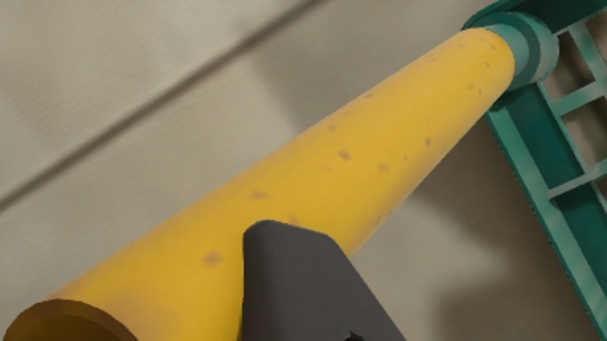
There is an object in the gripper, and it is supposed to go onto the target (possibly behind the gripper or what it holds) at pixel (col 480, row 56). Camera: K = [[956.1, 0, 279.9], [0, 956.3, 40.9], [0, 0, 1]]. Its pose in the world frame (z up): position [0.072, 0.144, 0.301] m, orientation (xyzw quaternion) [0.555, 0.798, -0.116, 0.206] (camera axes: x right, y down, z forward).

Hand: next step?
Swing the object's rear end 7.0 deg up in the image and 2.1 deg away from the camera, pivoting on its leading end. Shift the object 1.9 mm up in the image and 1.2 mm away from the camera. Then push it straight on.

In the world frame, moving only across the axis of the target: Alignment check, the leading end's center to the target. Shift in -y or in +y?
-y

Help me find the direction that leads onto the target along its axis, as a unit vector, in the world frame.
[0.00, 0.00, -1.00]

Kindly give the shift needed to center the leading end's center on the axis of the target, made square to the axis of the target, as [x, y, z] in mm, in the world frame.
[-0.9, -2.1, 0.0]

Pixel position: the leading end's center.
(476, 64)

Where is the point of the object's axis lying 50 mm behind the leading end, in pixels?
(428, 105)

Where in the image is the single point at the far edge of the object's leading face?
(441, 73)

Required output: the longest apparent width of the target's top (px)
58 px

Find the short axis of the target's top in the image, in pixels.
56 px

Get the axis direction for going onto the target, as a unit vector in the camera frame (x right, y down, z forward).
[0.46, -0.04, 0.89]

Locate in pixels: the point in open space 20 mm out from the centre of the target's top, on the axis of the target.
(458, 61)

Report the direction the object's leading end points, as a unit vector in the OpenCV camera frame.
[0.40, -0.15, 0.91]

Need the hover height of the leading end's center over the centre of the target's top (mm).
9.4 mm

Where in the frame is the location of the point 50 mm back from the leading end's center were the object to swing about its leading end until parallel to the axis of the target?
(413, 80)

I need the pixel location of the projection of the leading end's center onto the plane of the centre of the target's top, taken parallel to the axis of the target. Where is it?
(486, 62)
